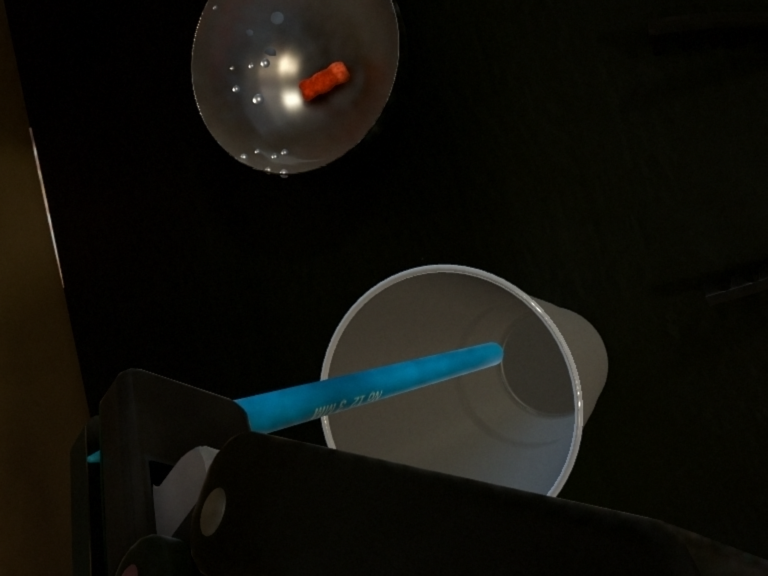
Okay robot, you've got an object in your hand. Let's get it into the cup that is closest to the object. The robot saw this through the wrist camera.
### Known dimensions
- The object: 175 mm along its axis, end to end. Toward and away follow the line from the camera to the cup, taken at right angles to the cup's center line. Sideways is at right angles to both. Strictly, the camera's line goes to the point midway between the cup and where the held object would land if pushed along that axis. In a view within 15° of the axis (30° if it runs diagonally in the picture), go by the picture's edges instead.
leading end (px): (493, 353)
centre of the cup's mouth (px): (442, 405)
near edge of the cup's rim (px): (567, 362)
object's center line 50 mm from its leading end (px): (432, 369)
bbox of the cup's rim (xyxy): [324, 272, 574, 539]
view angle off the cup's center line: 20.9 degrees
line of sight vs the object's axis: 19.3 degrees
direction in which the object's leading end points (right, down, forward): [0.43, -0.02, 0.90]
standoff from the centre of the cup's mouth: 23 mm
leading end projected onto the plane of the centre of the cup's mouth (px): (512, 348)
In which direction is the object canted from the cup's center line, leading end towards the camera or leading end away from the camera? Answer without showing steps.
towards
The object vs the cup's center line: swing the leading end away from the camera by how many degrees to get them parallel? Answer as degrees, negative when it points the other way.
2.5
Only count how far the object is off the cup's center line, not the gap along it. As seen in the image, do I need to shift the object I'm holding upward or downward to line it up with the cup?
downward
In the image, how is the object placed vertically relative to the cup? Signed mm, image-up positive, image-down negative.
+10 mm
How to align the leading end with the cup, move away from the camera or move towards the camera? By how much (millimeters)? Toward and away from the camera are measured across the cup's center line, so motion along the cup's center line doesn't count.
away, 31 mm
